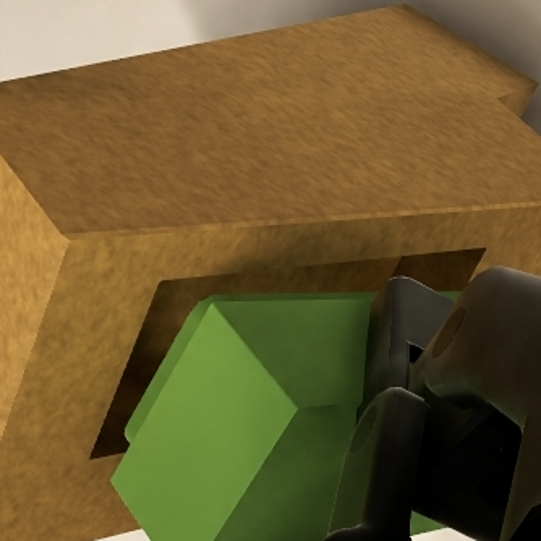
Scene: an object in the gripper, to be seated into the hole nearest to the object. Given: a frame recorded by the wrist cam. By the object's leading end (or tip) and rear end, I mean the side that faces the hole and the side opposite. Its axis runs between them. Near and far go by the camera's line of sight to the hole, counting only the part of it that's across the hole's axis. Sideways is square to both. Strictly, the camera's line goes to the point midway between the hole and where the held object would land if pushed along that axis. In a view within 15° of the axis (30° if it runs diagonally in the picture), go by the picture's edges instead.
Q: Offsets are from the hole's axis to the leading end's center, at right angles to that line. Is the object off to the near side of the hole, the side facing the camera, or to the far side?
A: near

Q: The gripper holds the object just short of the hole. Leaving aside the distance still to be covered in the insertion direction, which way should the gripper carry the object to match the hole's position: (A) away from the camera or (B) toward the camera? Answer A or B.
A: A

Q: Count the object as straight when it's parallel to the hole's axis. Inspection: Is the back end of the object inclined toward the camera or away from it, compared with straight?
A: The back end is inclined 2° away from the camera.

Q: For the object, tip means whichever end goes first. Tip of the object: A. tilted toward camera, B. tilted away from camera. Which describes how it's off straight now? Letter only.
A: A

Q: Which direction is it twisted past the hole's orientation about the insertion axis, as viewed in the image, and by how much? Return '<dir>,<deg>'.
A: clockwise,7

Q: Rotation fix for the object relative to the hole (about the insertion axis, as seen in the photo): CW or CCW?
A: CCW
